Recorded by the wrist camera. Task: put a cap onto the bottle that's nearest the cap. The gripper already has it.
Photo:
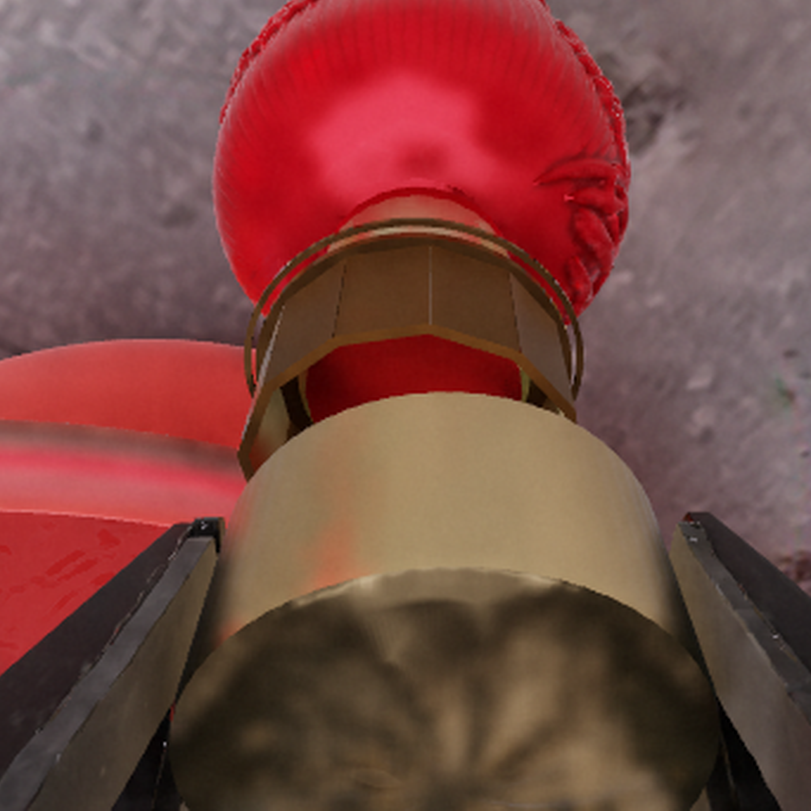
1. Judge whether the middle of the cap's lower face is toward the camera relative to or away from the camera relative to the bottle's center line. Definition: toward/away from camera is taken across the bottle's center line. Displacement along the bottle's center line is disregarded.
Away

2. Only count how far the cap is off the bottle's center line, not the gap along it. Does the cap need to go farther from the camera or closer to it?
Closer to the camera, by 2.3 mm.
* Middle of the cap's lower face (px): [442, 562]
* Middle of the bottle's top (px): [413, 467]
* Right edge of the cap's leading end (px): [656, 560]
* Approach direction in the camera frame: [-0.02, -0.45, 0.89]
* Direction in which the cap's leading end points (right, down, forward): [-0.03, -0.44, 0.90]
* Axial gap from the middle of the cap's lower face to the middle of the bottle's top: 12.2 mm
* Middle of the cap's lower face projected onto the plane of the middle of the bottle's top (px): [441, 481]
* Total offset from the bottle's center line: 4.2 mm
